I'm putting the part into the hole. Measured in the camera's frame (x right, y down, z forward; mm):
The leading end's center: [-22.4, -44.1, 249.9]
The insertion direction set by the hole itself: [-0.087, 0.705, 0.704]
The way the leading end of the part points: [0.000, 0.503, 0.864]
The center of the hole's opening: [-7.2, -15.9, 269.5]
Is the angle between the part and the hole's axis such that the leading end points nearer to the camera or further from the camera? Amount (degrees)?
Further, 15 degrees

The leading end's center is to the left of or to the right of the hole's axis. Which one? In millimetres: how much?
Left, 18.1 mm

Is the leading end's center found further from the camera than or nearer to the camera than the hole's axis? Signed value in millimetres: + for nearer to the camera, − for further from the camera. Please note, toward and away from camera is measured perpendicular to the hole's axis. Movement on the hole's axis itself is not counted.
-6.0

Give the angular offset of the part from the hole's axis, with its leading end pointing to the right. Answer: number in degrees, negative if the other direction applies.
+5
